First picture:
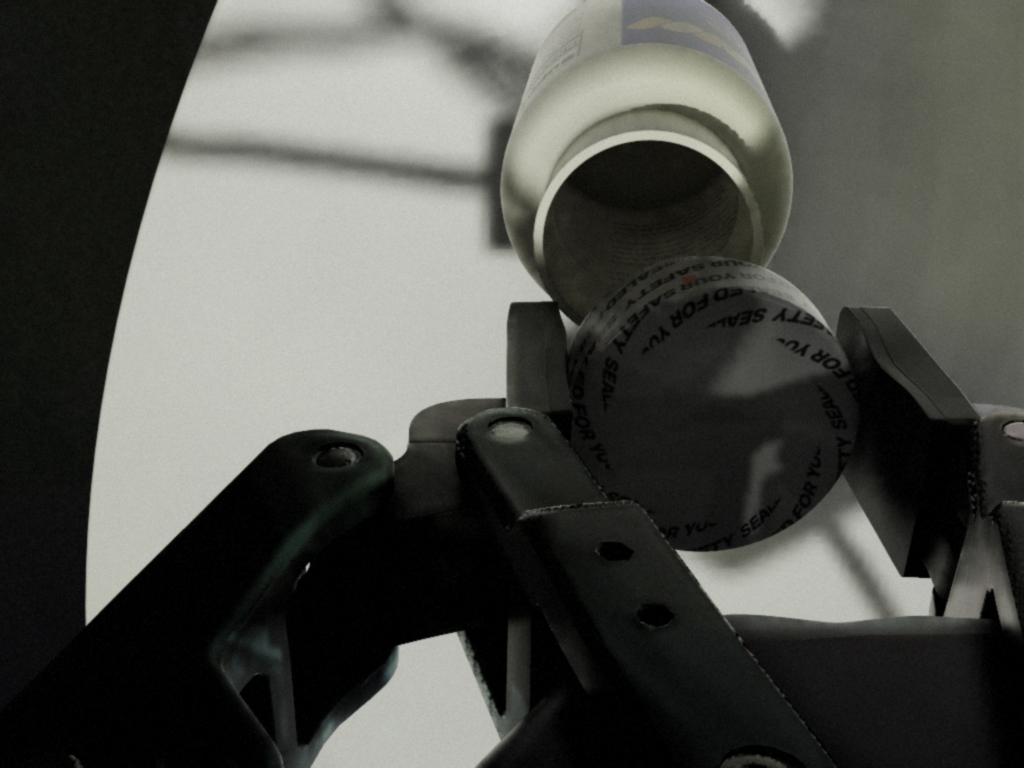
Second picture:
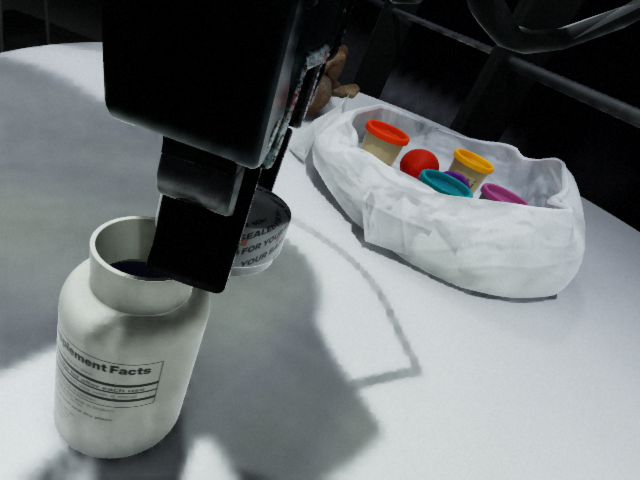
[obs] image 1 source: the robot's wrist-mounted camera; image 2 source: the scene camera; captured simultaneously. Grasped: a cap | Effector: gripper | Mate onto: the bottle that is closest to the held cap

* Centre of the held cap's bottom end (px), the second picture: (217, 244)
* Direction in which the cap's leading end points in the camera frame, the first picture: [-0.02, -0.42, 0.91]
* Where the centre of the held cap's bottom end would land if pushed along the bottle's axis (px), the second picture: (215, 253)
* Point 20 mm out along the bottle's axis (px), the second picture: (160, 189)
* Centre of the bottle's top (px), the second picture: (149, 245)
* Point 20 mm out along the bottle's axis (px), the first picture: (649, 299)
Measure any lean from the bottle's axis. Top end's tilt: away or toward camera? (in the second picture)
away
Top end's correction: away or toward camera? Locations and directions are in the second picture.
toward
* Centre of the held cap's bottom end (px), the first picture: (692, 374)
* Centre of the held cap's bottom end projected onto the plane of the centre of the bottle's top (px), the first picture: (691, 363)
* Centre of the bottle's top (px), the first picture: (646, 243)
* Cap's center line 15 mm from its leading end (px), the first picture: (710, 420)
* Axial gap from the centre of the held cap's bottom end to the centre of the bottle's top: 3.7 mm
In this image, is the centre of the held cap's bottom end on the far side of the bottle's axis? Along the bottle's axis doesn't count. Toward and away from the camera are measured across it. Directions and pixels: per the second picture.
Yes
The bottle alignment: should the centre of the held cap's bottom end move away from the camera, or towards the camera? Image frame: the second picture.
Towards
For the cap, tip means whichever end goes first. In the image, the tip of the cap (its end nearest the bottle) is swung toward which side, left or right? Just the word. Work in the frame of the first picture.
left
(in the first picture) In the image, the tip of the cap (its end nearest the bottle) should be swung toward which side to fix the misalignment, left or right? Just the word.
right
